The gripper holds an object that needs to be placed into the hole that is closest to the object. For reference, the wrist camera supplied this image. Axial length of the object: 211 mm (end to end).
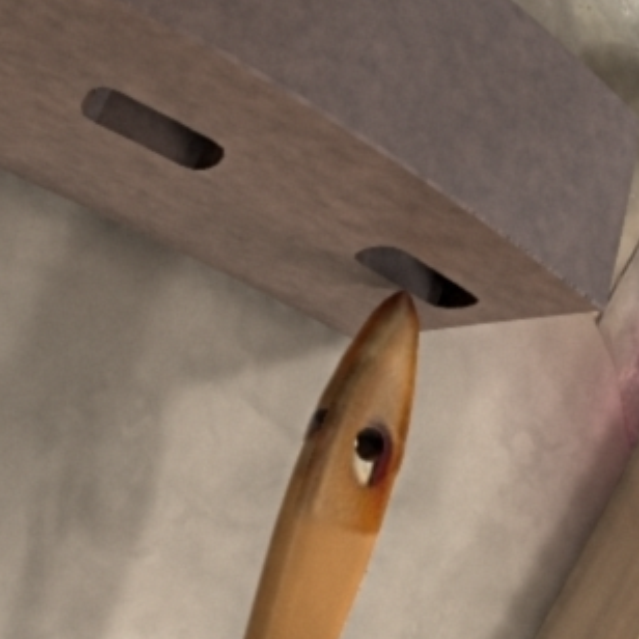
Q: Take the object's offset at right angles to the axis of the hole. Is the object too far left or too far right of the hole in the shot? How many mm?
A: Left, 1.6 mm

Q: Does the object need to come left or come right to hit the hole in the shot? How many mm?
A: Right, 1.6 mm

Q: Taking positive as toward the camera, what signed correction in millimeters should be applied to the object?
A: +6.9 mm

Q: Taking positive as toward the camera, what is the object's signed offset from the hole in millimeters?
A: -6.9 mm
